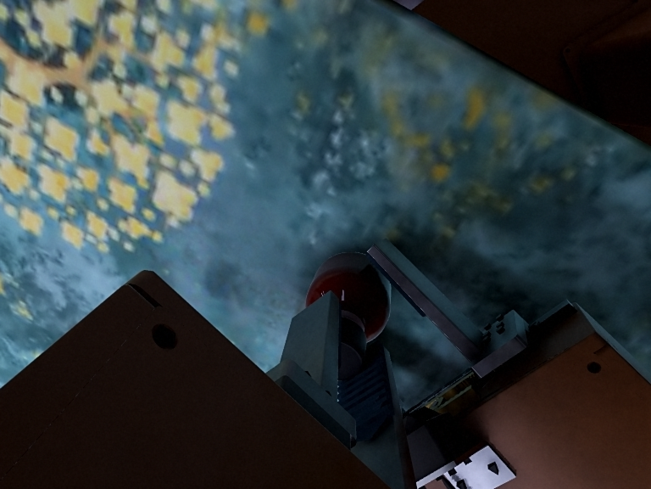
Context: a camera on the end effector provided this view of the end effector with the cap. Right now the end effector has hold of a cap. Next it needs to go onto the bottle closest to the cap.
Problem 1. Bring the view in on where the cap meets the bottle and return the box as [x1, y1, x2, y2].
[280, 290, 380, 390]
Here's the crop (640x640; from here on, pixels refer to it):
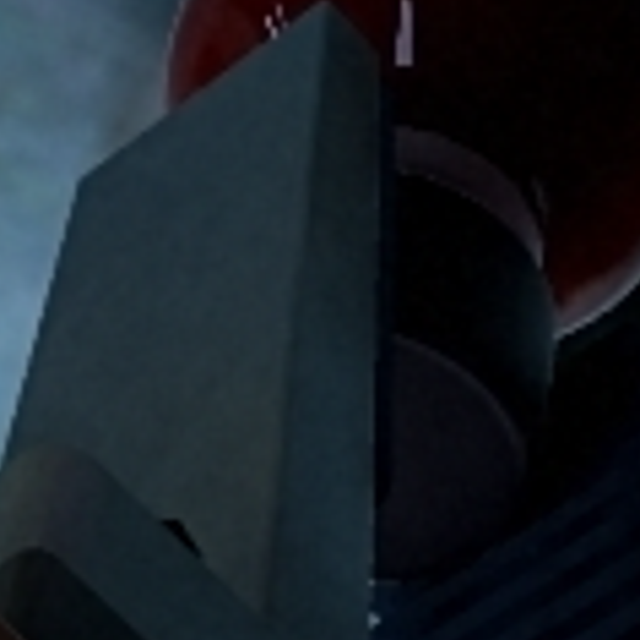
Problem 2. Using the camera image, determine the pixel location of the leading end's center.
[375, 309]
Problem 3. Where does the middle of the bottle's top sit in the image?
[389, 296]
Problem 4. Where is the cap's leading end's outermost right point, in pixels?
[553, 352]
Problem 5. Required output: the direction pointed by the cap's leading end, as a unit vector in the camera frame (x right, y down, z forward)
[0.16, -0.46, 0.87]
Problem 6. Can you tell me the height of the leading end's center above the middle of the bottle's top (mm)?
4.3 mm
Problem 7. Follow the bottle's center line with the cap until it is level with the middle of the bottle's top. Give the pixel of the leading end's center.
[384, 273]
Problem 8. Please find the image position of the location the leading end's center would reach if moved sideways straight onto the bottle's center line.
[380, 332]
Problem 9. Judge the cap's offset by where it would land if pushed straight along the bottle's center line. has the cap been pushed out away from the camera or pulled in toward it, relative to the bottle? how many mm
pulled in toward the camera, 1.9 mm
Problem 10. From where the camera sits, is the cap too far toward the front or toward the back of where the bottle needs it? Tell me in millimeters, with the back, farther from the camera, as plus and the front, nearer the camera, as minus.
-1.9 mm
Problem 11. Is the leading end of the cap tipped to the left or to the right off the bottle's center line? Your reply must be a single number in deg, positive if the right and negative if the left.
-2
